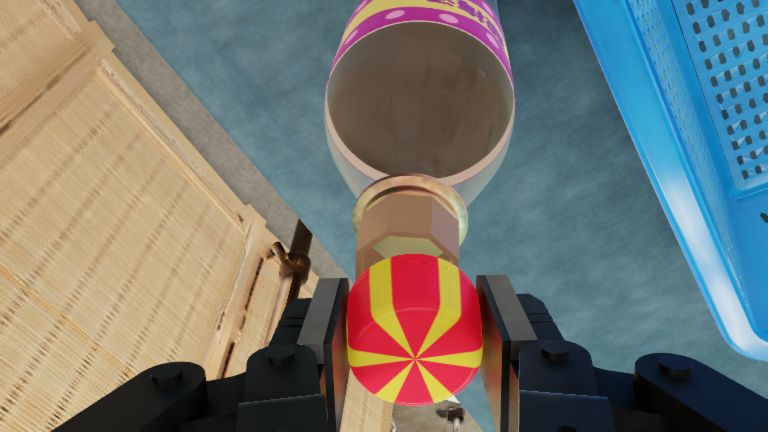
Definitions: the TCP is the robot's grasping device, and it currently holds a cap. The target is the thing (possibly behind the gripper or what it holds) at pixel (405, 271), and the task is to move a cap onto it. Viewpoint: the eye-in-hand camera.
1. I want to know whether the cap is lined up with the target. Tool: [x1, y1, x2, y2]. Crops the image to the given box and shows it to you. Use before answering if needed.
[290, 170, 550, 430]
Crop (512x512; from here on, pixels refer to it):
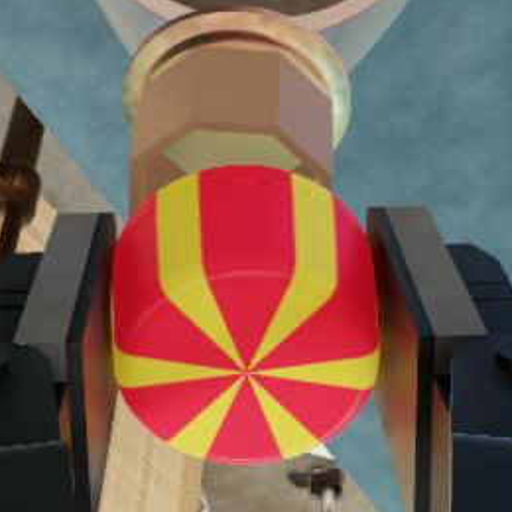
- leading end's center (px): (241, 274)
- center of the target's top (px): (228, 200)
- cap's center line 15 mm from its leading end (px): (245, 354)
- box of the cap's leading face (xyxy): [112, 163, 371, 374]
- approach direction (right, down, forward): [0.08, -0.61, 0.78]
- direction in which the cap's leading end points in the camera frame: [0.01, -0.47, 0.88]
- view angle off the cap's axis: 36°
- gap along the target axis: 5.1 mm
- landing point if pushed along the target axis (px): (243, 244)
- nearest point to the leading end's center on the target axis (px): (225, 229)

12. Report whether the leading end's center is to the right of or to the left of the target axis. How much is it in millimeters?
right, 2.3 mm

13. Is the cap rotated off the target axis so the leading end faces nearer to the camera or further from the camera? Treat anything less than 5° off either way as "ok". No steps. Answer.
further

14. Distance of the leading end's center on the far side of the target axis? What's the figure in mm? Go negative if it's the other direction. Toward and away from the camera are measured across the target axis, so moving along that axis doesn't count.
7.3

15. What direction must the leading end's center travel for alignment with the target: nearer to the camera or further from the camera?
nearer

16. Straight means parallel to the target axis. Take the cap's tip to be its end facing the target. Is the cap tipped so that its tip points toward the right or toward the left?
Its tip points toward the left.

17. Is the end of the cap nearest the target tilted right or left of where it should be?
left
